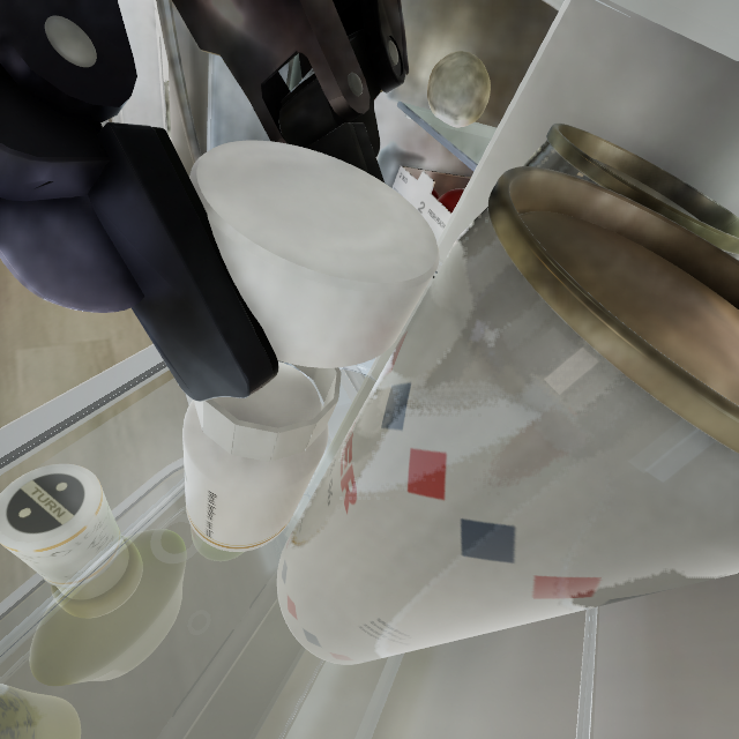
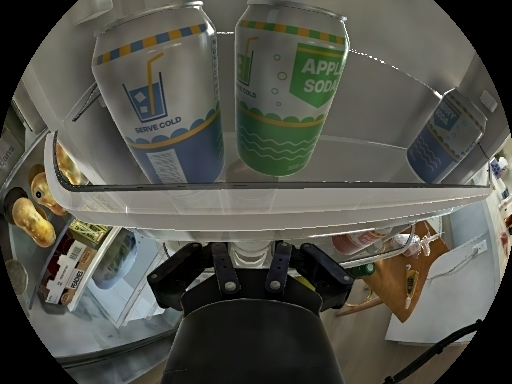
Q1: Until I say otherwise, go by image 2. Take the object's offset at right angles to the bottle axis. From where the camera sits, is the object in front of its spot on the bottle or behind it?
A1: behind
